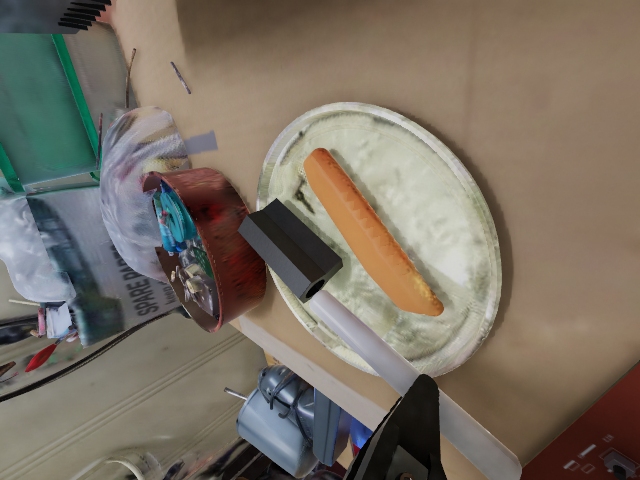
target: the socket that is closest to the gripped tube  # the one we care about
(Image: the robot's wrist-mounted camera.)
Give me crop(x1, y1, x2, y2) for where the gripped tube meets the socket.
crop(270, 250, 390, 370)
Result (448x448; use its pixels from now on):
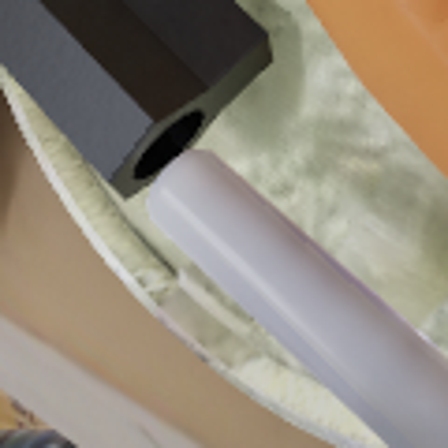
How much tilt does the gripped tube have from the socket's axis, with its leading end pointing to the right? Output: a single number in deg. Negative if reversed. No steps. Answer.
-4
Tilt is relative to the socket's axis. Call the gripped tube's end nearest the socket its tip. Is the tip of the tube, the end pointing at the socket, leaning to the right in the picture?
No
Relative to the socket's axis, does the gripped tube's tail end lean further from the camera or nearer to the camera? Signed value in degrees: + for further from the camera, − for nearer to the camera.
-4
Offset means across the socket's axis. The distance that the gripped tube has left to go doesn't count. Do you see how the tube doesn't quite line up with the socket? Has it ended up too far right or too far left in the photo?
It's ended up too far left.
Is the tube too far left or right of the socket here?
left
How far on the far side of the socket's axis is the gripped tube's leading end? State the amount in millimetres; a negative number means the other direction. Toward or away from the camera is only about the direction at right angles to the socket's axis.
-6.7
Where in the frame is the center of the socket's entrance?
(169, 145)
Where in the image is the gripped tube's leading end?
(173, 177)
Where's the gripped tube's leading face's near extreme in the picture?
(162, 167)
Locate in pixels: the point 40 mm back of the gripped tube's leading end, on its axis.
(402, 387)
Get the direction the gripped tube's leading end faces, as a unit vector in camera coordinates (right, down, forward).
[-0.71, -0.55, 0.44]
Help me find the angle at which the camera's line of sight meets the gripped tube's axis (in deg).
71 deg
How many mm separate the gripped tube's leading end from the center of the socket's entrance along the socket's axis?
5.8 mm
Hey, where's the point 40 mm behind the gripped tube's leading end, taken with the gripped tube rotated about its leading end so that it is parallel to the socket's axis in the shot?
(386, 406)
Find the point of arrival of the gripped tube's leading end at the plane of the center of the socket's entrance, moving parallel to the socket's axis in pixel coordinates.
(146, 149)
